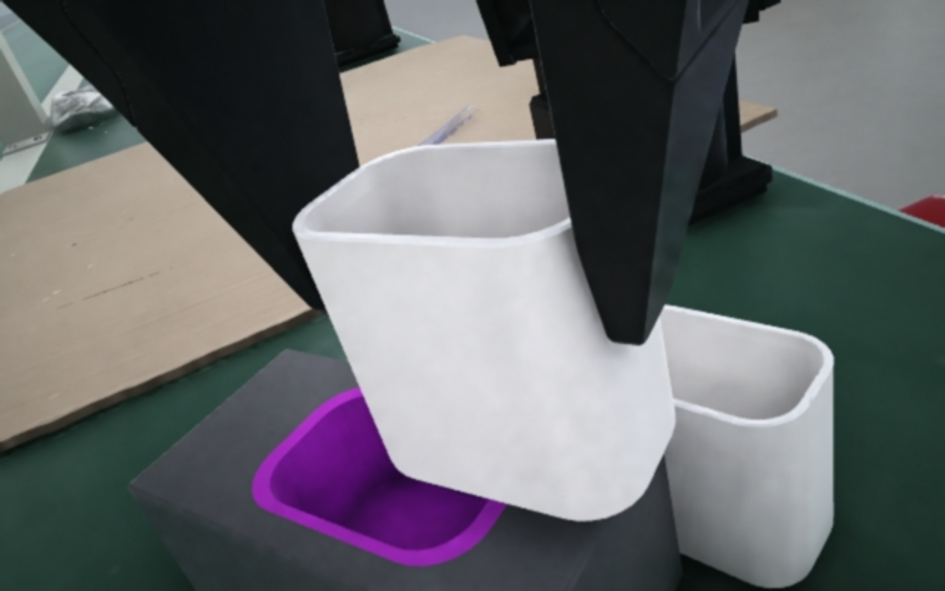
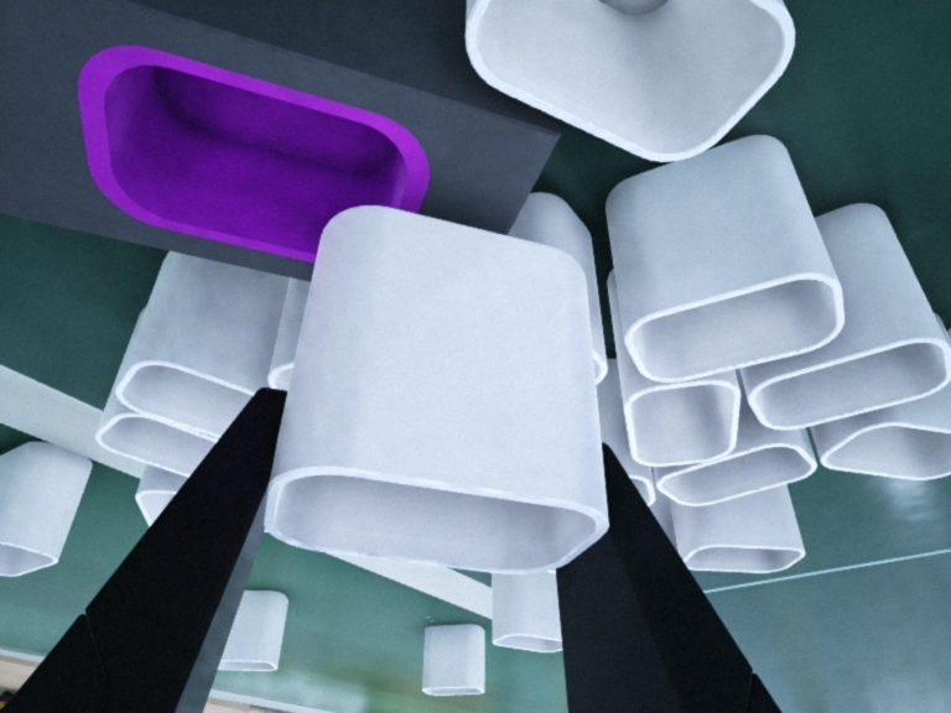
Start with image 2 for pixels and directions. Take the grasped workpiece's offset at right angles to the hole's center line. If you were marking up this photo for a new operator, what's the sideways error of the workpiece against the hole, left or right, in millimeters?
Right, 33 mm
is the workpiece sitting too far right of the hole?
yes
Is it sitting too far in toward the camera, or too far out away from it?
Too far out away from it
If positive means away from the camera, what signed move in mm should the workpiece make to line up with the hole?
-1 mm
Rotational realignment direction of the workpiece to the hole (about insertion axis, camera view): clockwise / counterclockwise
clockwise
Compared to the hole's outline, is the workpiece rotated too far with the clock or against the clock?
against
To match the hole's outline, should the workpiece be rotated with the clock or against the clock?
with
